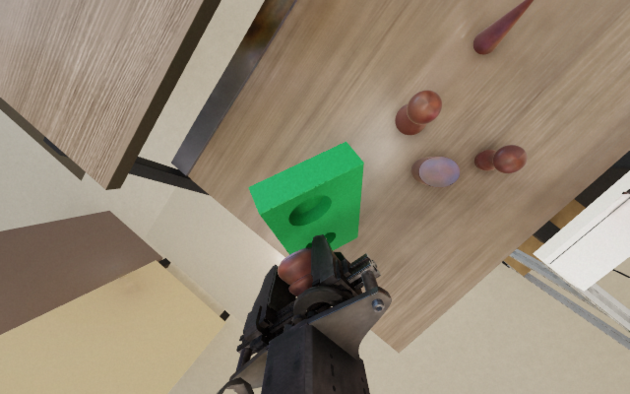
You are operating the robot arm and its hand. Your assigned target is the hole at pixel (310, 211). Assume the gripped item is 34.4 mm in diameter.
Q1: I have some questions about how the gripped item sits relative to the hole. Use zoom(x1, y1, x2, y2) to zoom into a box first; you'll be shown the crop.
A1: zoom(200, 130, 370, 300)
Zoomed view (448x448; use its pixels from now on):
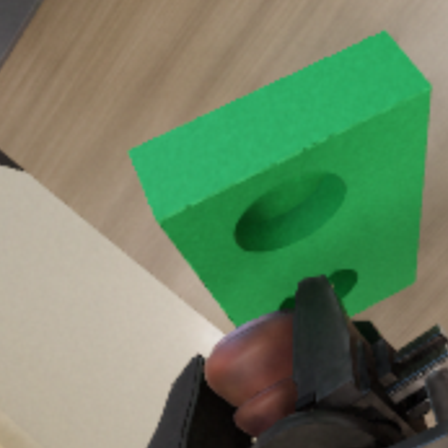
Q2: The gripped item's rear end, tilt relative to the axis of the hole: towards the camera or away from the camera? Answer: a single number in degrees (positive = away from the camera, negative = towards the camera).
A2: 4
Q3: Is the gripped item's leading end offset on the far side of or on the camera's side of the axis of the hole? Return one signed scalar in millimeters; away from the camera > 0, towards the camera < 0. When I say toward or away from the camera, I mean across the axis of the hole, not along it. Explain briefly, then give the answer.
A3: Leading end at [256, 333], hole at [291, 214]
Gap along the axis ≈ 23.9 mm
Pushed straight in, it lands at [224, 264]
Its miss has a component of 13.5 px away from the camera
Scale that way ≈ 1.57 px/mm
Offset = 13.5 / 1.57 = 8.6 mm
Answer: 8.6
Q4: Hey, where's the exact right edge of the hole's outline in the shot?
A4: [346, 186]
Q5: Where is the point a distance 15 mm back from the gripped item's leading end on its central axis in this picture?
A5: [278, 383]
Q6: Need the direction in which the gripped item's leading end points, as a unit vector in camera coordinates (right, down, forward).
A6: [-0.43, -0.78, 0.45]
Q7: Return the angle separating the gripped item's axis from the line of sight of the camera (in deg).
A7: 74
